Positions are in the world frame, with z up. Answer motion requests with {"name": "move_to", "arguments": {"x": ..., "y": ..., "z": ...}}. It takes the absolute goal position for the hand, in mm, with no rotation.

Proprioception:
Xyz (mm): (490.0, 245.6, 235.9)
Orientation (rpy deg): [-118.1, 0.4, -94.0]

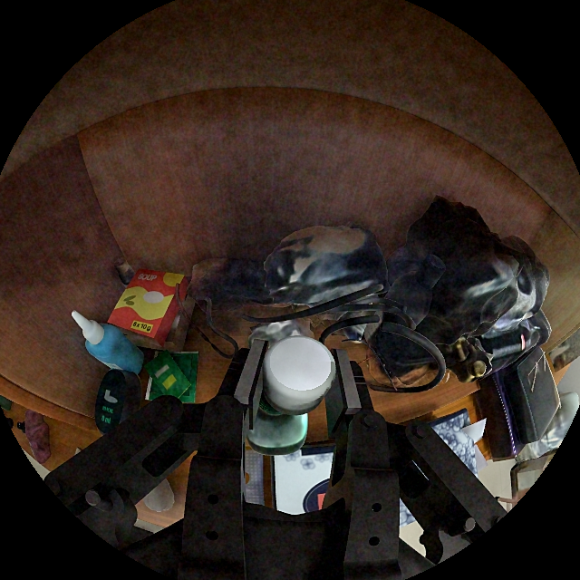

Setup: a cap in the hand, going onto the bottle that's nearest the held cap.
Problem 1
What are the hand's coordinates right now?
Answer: (490.0, 245.6, 235.9)
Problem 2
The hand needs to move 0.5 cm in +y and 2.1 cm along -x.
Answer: {"name": "move_to", "arguments": {"x": 469.0, "y": 250.6, "z": 235.9}}
